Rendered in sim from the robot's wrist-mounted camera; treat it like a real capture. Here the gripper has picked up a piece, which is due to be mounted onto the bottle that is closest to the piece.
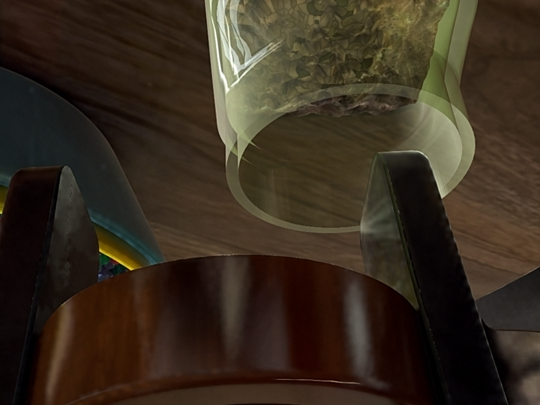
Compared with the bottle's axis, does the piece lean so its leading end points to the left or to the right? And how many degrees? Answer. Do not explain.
Left, 1°
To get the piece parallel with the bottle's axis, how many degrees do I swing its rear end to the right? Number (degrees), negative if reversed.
-1
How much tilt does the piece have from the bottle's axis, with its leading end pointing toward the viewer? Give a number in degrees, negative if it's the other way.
-5
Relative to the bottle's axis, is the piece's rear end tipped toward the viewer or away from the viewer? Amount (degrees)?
Toward, 5°
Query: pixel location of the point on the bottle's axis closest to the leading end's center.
[378, 363]
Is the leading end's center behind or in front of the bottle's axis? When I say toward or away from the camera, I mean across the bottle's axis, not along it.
In front
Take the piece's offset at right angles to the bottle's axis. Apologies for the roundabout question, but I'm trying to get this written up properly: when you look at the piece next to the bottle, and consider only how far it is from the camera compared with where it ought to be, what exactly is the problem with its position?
It's too close to the camera
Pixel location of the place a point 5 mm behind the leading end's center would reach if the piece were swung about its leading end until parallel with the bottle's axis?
[237, 399]
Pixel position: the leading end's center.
[236, 357]
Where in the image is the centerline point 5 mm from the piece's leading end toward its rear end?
[237, 398]
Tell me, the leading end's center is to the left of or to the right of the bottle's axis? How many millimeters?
Left, 18 mm
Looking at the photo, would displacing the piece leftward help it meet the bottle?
No
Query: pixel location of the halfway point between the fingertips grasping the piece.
[227, 188]
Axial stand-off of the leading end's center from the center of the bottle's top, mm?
31 mm
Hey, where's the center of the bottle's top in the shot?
[348, 170]
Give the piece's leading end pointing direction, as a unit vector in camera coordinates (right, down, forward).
[-0.07, -0.78, 0.63]
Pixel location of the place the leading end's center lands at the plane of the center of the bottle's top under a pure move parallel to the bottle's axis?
[232, 155]
